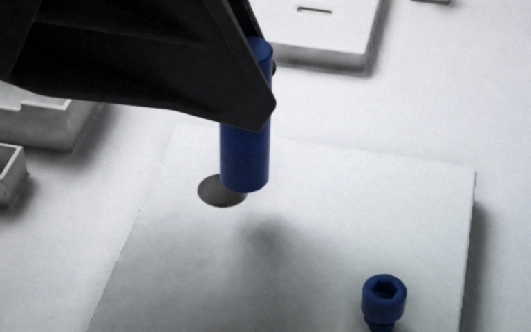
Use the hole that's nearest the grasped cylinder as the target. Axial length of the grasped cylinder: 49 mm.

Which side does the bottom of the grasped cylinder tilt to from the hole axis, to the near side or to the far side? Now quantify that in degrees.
1° to the near side

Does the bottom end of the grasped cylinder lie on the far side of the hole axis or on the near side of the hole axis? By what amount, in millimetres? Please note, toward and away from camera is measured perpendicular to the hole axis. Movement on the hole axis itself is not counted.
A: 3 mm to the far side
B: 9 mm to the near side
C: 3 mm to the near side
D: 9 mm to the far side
B

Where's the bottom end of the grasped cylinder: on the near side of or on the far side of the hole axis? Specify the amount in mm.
9 mm to the near side
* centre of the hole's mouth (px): (223, 190)
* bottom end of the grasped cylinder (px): (244, 177)
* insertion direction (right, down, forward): [-0.02, 0.75, 0.66]
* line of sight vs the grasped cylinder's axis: 49°
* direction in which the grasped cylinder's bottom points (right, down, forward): [-0.02, 0.77, 0.64]
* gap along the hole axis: 14 mm
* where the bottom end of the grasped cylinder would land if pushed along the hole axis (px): (244, 209)
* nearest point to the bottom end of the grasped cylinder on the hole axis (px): (222, 158)
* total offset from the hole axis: 11 mm
